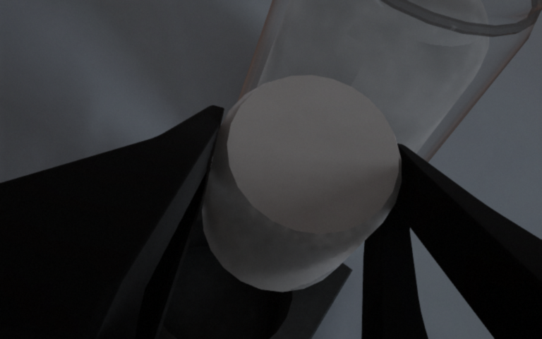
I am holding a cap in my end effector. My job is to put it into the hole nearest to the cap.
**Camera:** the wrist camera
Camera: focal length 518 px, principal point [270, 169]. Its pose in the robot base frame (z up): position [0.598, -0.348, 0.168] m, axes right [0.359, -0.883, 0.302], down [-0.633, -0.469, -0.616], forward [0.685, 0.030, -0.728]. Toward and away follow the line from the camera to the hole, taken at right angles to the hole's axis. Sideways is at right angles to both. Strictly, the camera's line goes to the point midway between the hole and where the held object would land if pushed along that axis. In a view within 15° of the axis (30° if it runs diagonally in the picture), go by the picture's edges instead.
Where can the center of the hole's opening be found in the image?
[224, 280]
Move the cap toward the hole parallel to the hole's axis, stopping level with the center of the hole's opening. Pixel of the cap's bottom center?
[238, 286]
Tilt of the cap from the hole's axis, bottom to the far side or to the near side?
far side
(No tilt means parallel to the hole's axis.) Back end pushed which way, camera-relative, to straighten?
Away from the camera.
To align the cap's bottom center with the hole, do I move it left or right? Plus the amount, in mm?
left, 5 mm
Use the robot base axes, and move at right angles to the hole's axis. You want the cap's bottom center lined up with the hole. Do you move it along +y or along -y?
+y
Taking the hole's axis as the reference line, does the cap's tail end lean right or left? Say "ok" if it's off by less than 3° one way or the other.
ok
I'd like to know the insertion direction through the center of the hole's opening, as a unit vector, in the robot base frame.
[0.00, 0.00, -1.00]
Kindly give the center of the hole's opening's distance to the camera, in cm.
15.2 cm
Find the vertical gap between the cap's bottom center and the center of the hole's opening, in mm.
38 mm
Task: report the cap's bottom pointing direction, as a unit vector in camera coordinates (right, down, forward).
[-0.19, 0.46, 0.87]
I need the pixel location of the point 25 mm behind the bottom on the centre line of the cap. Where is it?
[309, 160]
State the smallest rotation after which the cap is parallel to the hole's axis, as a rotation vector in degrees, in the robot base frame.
[1, 14, 0]
